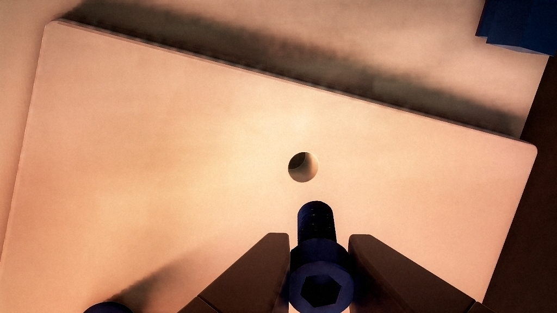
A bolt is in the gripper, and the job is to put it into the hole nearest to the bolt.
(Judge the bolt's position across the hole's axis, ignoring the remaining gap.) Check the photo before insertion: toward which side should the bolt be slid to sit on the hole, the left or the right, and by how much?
The right, 7.5 mm

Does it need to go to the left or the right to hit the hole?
right

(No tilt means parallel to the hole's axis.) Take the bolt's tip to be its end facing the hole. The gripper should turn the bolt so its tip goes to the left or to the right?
So the tip goes to the left.

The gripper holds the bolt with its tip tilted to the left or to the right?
The tip is tilted to the right.

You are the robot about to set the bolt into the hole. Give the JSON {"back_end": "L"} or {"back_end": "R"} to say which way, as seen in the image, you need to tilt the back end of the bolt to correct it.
{"back_end": "R"}

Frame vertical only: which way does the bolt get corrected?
Toward the top

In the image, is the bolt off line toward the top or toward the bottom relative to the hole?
Toward the bottom

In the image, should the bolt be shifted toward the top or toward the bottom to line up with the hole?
Toward the top

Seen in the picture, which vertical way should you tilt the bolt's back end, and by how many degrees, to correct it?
Up, 7°
